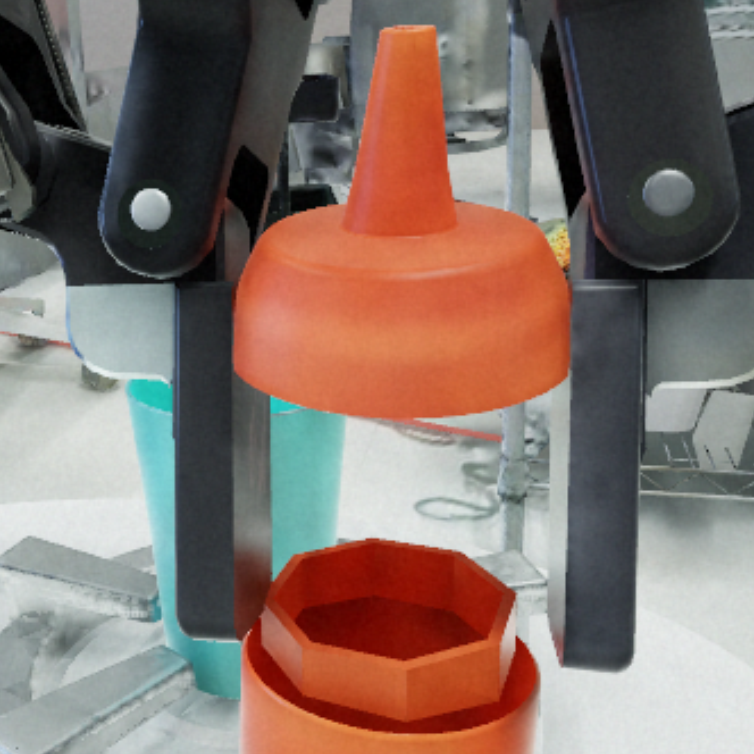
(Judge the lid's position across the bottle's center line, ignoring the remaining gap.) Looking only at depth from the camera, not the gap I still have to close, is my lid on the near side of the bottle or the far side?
It's on the near side.

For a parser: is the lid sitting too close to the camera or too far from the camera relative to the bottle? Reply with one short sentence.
It is too close to the camera.

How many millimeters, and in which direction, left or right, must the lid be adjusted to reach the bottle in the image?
1.0 mm, left

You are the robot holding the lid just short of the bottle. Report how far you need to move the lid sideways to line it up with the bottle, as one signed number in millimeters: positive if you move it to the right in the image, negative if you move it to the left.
-1.0 mm

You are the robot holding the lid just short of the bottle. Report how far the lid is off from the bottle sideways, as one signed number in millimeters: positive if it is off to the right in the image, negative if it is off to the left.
+1.0 mm

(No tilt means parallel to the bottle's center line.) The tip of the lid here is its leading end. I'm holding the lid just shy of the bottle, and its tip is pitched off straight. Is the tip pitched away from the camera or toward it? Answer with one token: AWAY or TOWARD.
AWAY

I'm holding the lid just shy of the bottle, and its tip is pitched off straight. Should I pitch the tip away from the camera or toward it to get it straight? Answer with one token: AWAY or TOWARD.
TOWARD

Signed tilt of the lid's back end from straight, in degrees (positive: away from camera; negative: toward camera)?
-6°
